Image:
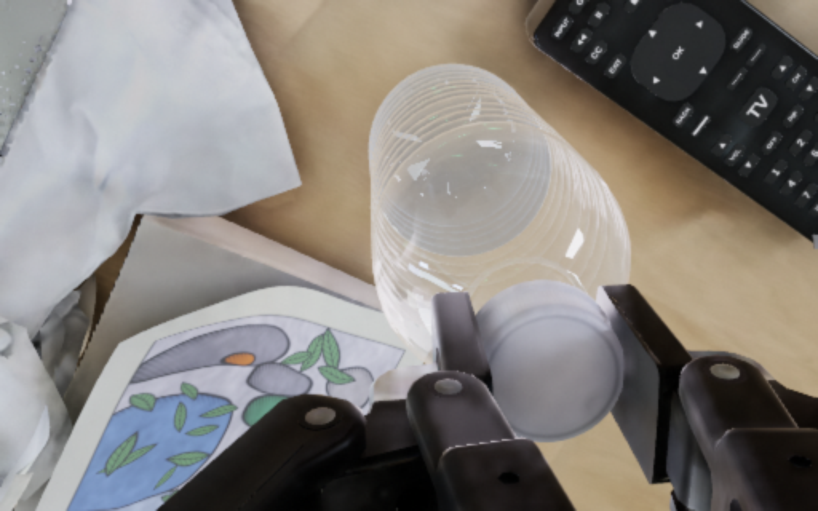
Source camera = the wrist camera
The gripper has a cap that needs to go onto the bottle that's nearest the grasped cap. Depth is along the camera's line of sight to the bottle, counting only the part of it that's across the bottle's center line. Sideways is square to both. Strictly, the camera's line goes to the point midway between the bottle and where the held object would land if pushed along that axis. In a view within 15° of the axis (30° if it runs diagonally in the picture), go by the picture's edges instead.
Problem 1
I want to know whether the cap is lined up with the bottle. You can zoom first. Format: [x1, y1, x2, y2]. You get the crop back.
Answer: [380, 231, 660, 511]
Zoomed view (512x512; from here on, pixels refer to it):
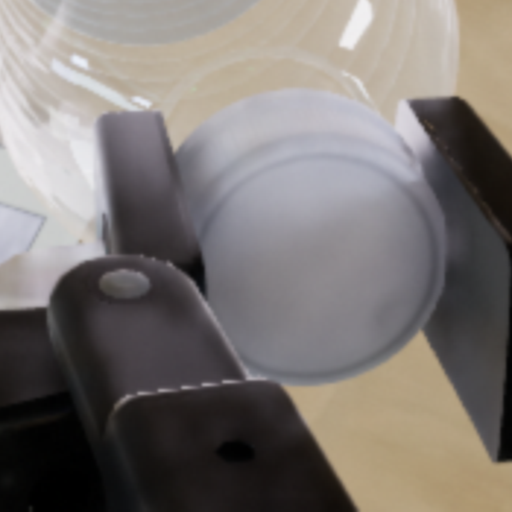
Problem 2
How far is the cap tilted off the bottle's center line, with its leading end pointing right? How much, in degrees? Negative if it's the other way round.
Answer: -1
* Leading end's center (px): (289, 217)
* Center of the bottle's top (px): (266, 166)
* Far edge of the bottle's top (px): (310, 269)
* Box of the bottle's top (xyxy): [143, 49, 389, 278]
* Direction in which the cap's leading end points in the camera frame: [-0.05, -0.31, 0.95]
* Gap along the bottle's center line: 13.4 mm
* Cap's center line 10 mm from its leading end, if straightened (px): (308, 261)
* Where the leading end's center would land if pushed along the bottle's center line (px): (266, 165)
